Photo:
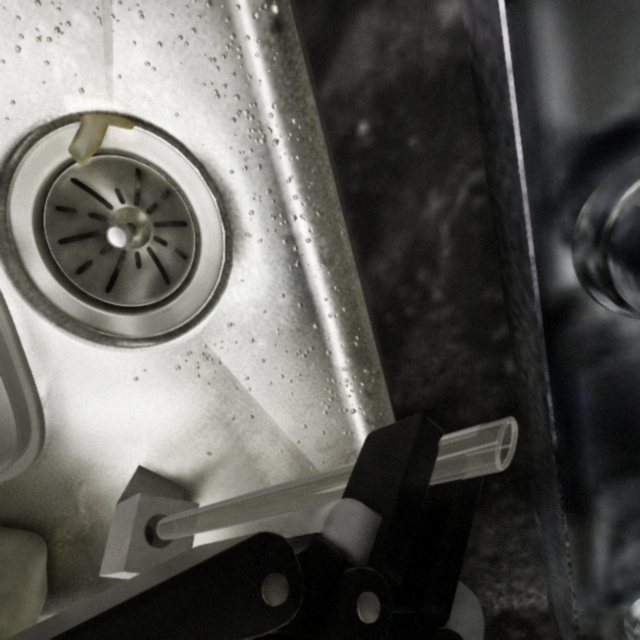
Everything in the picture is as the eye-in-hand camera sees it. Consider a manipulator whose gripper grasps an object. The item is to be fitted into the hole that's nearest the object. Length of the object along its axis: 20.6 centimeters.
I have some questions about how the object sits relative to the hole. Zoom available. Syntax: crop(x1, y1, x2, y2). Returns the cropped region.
crop(100, 480, 200, 580)
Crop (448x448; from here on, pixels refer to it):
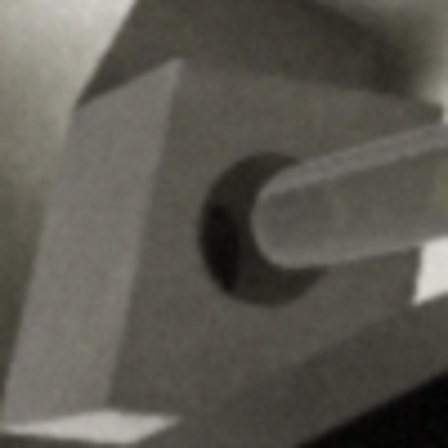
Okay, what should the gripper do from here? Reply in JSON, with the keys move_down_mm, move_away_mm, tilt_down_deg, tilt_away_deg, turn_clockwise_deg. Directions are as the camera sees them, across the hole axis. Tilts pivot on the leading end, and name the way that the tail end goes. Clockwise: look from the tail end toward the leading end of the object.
{"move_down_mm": 0.2, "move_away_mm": -1.8, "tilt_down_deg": -1, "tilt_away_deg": 0, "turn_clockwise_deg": 0}
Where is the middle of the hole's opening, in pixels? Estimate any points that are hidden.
[269, 228]
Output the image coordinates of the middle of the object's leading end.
[297, 218]
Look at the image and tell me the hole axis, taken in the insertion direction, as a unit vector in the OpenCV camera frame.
[-0.56, 0.39, 0.73]
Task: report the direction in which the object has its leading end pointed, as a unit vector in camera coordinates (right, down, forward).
[-0.56, 0.37, 0.74]
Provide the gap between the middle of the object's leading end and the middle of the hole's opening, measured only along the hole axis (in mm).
4.0
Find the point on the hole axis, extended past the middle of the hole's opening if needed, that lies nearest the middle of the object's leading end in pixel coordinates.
[281, 224]
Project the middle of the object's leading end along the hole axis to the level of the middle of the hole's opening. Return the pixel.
[284, 222]
